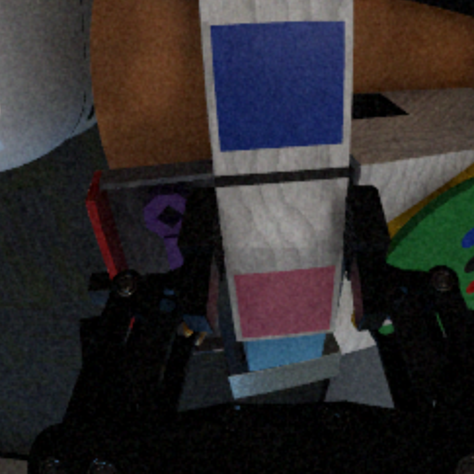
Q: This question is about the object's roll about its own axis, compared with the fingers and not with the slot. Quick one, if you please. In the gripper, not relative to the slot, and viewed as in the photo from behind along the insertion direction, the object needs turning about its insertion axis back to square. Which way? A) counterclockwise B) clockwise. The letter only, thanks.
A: B

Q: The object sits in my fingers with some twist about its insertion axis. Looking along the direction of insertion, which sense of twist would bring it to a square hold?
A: Clockwise

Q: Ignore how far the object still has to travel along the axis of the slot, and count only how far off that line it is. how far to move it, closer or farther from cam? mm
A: farther, 20.1 mm

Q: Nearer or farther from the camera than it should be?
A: nearer

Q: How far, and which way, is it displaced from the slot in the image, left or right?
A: 3.0 mm right

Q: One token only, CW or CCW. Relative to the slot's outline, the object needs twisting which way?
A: CCW

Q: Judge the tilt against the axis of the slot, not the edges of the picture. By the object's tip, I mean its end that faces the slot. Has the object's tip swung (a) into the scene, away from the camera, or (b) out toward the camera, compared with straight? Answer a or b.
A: b
